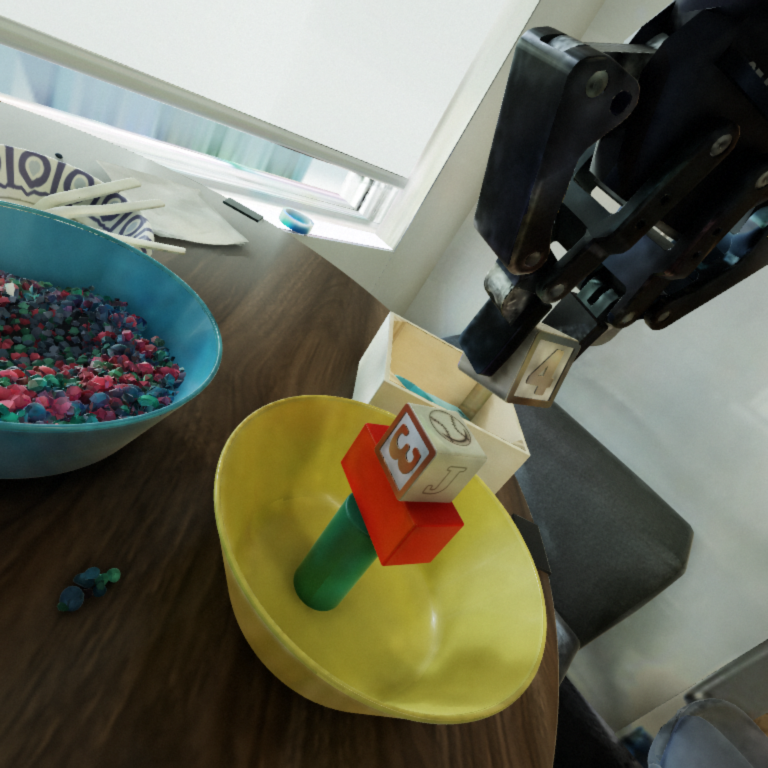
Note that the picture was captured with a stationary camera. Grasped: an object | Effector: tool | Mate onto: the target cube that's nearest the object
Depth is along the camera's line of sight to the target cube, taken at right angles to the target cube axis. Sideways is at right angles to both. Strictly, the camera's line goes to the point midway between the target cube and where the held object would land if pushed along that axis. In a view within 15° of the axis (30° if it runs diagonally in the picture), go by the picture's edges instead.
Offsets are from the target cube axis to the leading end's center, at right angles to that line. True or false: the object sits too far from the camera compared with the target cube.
True

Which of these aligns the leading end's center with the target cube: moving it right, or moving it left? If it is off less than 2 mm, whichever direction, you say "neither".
Left

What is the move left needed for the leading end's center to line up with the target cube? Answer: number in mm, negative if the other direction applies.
6.7

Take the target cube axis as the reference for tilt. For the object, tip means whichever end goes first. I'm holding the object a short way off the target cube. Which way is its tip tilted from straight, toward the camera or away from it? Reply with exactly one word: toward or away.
toward

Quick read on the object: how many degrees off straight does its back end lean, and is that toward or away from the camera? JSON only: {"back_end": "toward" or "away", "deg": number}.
{"back_end": "away", "deg": 7}

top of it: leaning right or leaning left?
left

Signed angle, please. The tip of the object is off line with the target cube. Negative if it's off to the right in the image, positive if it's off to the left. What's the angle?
-13°

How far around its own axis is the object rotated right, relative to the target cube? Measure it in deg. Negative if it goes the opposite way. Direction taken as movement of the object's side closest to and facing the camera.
3

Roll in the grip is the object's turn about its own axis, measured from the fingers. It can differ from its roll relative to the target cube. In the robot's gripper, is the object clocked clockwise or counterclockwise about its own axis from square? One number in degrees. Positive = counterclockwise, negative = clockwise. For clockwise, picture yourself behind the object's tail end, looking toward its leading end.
6
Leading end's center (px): (502, 388)
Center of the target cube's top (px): (448, 429)
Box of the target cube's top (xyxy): [406, 400, 490, 458]
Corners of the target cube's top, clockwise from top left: (406, 400), (457, 410), (490, 458), (437, 452)
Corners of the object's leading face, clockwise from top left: (455, 368), (499, 376), (549, 409), (505, 403)
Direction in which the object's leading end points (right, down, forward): [-0.36, 0.88, 0.30]

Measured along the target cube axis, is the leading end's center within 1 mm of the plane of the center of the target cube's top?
No
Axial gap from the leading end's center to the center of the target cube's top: 24.6 mm
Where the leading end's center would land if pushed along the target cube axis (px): (468, 429)
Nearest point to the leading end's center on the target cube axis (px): (482, 386)
